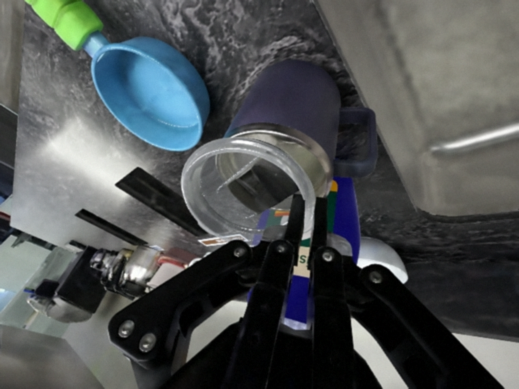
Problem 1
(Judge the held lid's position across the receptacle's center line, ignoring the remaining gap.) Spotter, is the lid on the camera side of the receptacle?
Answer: Yes
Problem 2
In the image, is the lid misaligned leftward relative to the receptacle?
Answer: Yes
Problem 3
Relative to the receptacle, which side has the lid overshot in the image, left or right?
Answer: Left
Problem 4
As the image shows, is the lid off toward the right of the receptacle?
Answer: No
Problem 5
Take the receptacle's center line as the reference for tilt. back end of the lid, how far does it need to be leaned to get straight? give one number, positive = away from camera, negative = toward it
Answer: +16°
